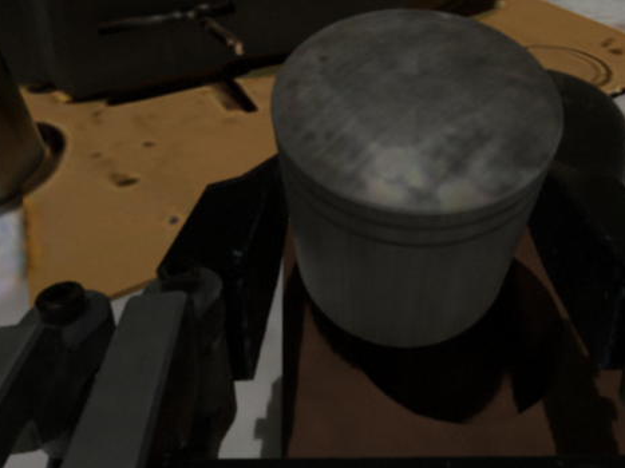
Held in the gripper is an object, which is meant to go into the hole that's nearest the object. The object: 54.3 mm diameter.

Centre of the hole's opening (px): x=452, y=312
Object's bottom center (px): x=401, y=241
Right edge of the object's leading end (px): x=506, y=259
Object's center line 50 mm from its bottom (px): x=414, y=105
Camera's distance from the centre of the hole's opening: 14.3 cm
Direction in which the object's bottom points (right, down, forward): [-0.02, 0.69, 0.72]
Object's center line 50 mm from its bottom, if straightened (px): x=415, y=70
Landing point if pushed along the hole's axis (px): x=398, y=273
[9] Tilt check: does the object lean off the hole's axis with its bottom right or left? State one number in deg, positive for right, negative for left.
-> -1
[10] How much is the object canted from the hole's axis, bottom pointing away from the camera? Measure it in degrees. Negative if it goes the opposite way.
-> 14
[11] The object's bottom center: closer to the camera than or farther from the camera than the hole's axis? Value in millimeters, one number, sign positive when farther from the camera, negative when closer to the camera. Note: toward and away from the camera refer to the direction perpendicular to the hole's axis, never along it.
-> 10
